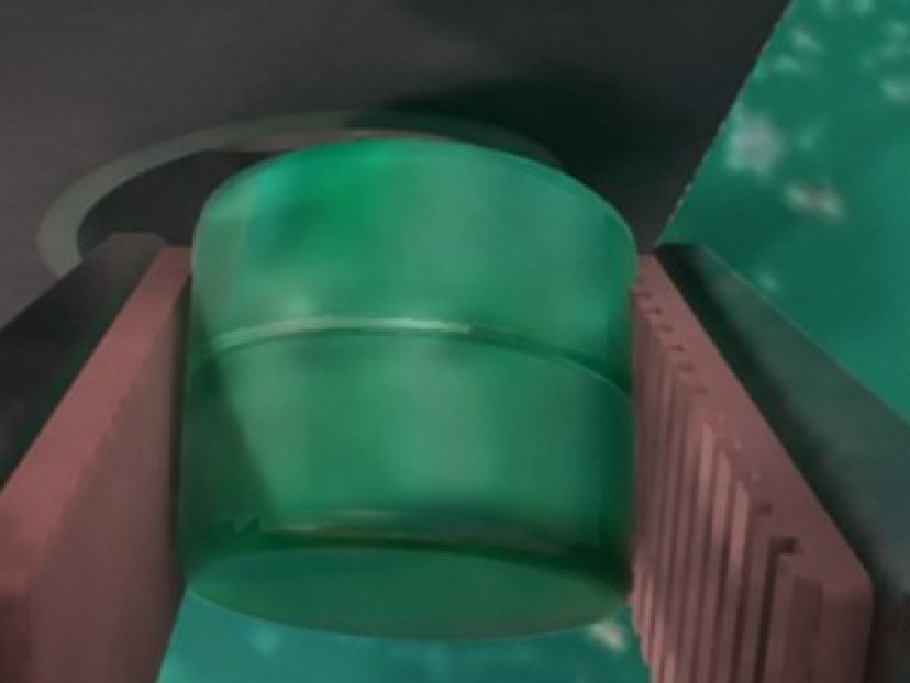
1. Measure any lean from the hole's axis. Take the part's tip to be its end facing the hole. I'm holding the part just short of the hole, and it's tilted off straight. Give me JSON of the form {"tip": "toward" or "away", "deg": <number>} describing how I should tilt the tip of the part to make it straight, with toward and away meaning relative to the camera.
{"tip": "toward", "deg": 5}
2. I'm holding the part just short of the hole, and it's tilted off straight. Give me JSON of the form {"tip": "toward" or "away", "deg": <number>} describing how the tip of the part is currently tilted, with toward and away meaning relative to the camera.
{"tip": "away", "deg": 5}
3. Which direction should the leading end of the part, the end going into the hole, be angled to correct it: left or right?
left
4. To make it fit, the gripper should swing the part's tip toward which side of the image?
Left
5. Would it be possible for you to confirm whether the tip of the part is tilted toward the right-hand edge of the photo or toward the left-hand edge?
It is tilted toward the right-hand edge.
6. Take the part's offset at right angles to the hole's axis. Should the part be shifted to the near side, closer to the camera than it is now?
No
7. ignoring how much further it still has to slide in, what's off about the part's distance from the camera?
it's too close
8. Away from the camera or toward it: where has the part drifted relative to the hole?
Toward it
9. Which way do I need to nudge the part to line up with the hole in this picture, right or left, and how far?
Left, 8.1 mm
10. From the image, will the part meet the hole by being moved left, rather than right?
Yes
